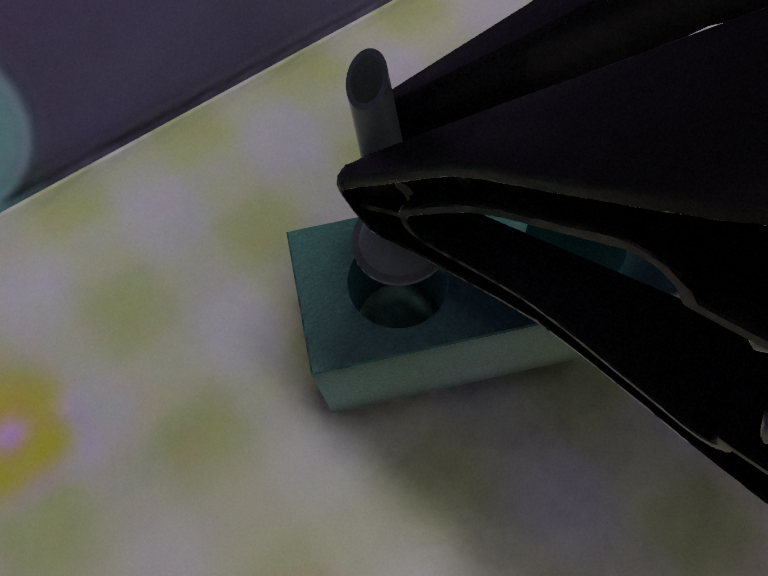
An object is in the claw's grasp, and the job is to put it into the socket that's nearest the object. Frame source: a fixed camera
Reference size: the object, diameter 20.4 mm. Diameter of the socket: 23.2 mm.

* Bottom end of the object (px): (401, 240)
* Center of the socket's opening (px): (397, 280)
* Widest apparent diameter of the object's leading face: 100 px
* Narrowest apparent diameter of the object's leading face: 86 px
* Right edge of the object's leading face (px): (451, 236)
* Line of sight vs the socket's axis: 24°
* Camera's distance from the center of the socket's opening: 14.0 cm
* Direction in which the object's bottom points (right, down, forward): [0.13, 0.41, 0.90]
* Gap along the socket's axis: 16.9 mm
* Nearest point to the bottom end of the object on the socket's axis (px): (396, 246)
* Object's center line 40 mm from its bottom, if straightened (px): (397, 112)
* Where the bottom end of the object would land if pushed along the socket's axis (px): (402, 274)

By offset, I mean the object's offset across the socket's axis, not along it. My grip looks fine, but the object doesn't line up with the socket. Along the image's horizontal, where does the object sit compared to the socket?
To the right of it.

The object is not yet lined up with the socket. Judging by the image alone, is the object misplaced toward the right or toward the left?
Toward the right

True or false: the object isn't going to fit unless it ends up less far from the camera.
True

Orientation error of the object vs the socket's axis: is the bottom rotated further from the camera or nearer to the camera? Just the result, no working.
Nearer

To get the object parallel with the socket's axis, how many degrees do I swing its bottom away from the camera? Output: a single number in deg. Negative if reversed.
2
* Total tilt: 5°
